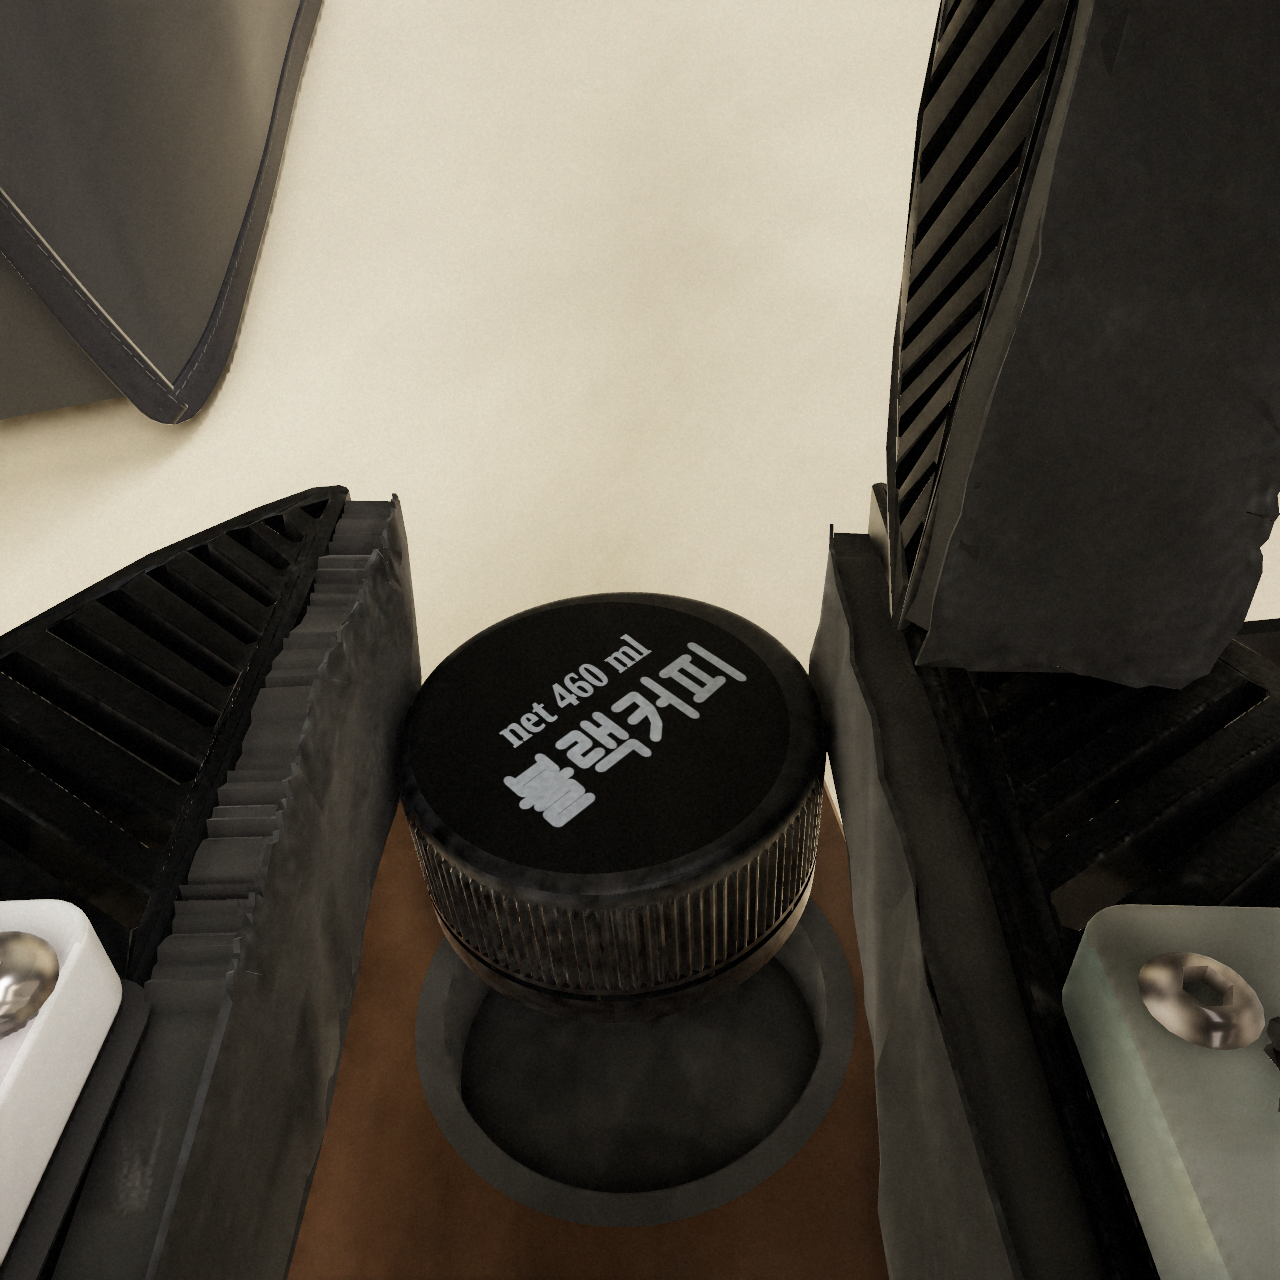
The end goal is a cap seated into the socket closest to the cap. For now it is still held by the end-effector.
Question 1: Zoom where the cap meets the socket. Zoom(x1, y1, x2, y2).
zoom(300, 550, 1030, 1280)
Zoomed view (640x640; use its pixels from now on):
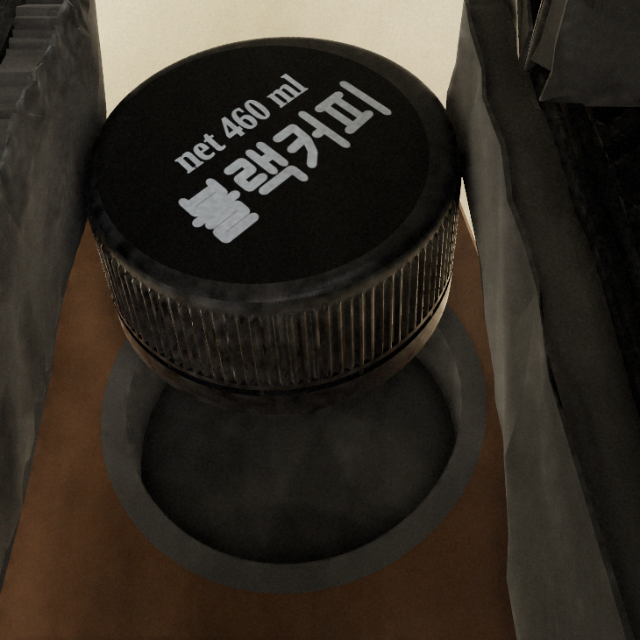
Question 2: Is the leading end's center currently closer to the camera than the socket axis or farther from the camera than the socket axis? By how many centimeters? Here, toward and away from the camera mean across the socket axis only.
Farther, 0.77 cm
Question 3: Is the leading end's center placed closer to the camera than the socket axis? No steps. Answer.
No
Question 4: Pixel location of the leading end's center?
[283, 263]
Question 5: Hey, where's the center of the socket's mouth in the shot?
[294, 392]
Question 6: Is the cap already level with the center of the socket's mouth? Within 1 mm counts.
No
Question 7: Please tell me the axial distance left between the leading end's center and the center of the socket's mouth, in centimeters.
1.53 cm
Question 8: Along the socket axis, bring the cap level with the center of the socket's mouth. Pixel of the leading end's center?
[289, 339]
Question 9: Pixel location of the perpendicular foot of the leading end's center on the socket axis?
[288, 316]
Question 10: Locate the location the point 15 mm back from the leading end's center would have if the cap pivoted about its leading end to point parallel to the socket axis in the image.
[275, 174]
